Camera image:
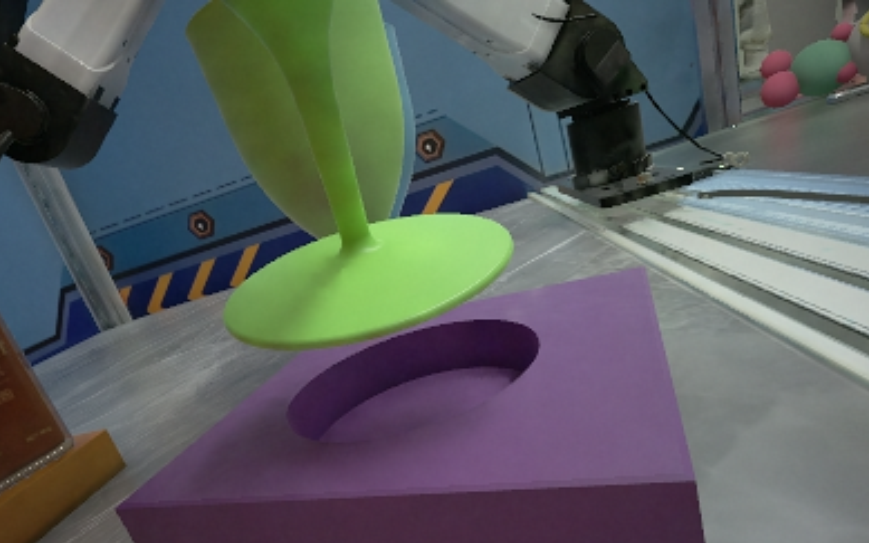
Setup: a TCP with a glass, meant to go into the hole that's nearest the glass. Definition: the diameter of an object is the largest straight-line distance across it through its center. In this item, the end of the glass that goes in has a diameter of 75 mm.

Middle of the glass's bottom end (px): [366, 273]
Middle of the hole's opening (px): [409, 370]
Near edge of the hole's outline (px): [428, 425]
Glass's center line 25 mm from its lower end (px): [338, 176]
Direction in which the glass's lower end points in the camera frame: [0.23, 0.84, 0.49]
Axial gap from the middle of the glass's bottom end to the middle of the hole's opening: 32 mm
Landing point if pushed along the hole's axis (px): [404, 384]
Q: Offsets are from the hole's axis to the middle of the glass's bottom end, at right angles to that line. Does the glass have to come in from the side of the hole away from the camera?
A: No
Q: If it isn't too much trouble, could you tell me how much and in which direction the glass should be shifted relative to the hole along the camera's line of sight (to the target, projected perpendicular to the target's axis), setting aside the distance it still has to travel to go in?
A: 9 mm away from the camera
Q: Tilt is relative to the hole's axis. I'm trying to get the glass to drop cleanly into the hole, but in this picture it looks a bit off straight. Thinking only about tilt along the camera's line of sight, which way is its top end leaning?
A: Toward the camera
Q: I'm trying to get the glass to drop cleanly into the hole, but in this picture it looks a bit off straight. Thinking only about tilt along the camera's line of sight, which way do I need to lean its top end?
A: Away from the camera
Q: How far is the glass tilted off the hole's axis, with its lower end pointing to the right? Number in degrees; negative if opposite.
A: -3
